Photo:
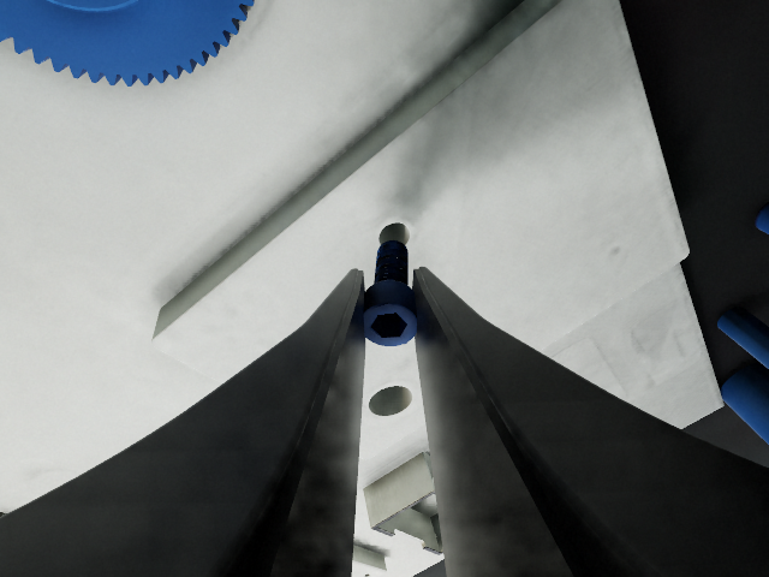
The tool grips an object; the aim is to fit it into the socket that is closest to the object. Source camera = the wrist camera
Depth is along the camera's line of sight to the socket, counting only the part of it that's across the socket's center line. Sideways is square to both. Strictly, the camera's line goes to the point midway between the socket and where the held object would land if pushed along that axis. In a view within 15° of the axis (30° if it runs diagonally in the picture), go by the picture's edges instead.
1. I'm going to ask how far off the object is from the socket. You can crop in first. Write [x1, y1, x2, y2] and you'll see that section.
[310, 190, 470, 350]
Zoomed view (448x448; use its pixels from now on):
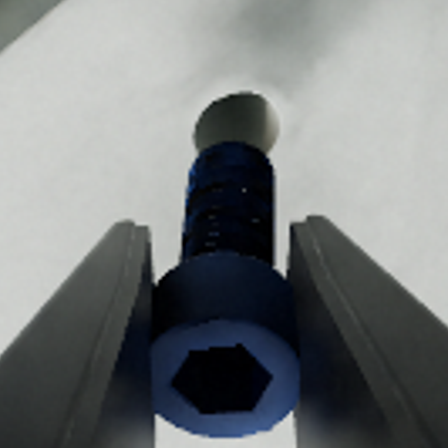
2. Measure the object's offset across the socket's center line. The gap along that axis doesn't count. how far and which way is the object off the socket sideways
2 mm left
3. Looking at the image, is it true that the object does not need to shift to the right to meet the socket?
No
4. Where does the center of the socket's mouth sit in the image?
(237, 132)
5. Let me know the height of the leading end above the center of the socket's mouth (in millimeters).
11
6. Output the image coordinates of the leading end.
(231, 175)
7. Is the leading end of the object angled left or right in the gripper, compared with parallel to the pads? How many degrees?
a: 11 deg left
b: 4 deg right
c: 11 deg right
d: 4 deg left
b
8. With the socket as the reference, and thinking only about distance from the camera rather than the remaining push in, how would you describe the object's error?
Closer to the camera than the target
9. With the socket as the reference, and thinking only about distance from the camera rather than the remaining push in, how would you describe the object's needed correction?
Further from the camera
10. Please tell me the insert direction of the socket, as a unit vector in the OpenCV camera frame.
[-0.22, -0.60, 0.77]
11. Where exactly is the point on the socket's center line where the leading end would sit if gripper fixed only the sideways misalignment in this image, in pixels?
(264, 188)
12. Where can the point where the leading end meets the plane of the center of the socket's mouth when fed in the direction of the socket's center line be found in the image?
(206, 119)
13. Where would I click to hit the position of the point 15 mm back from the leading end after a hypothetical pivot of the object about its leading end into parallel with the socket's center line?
(274, 271)
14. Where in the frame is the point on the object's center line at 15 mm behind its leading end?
(226, 272)
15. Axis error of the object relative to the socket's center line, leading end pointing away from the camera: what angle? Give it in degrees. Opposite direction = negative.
6
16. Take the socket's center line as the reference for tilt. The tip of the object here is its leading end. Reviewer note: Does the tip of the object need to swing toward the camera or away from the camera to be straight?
The tip needs to swing 6° toward the camera.
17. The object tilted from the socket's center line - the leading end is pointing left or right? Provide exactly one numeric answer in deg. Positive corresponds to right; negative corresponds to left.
14
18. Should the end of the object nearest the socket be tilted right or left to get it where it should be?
left
